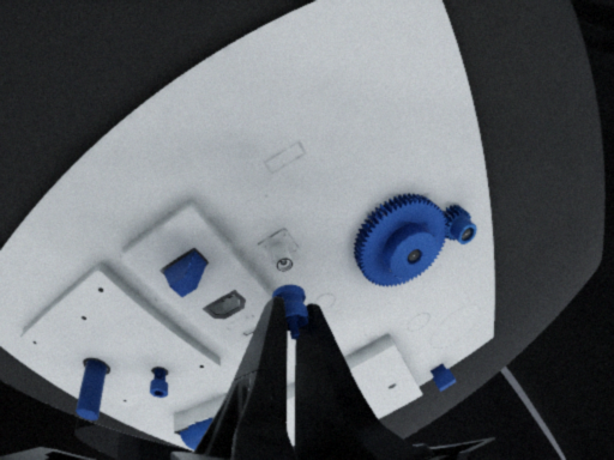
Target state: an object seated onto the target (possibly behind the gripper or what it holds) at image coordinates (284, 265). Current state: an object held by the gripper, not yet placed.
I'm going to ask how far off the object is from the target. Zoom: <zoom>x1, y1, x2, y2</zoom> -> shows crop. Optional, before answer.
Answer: <zoom>200, 240, 330, 370</zoom>
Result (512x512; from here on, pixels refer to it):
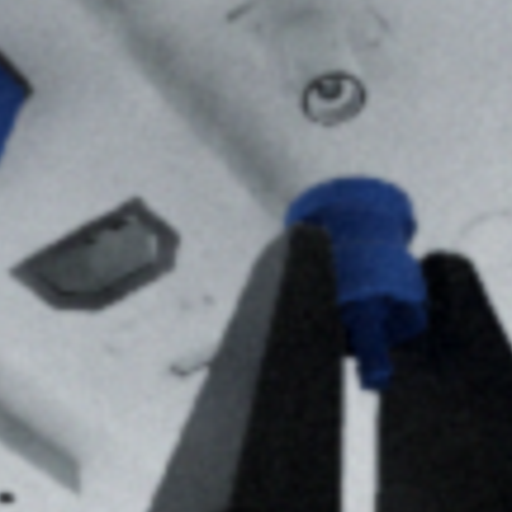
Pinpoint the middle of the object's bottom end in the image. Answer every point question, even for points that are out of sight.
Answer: (347, 215)
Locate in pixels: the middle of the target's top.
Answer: (334, 101)
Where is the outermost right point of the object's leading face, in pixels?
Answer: (412, 200)
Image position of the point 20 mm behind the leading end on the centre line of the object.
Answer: (374, 364)
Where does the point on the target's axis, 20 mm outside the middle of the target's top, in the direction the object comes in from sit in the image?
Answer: (368, 203)
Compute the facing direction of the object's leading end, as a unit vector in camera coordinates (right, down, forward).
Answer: [-0.17, -0.64, 0.75]
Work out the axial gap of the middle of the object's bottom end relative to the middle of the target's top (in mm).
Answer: 22.8 mm
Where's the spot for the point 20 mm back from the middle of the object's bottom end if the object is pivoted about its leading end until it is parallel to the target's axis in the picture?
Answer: (389, 344)
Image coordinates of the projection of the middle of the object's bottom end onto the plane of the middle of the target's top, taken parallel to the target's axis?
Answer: (310, 96)
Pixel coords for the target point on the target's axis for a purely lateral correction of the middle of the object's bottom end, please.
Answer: (374, 219)
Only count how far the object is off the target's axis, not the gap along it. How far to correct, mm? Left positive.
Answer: -2.7 mm
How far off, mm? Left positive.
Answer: 2.7 mm
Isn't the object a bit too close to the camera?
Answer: Yes
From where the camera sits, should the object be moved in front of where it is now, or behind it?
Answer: behind
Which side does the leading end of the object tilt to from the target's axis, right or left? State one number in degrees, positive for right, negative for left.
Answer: +6
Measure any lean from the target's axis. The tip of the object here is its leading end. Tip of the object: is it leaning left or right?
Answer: Right.
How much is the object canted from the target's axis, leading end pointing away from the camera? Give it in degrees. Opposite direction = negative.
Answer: -8
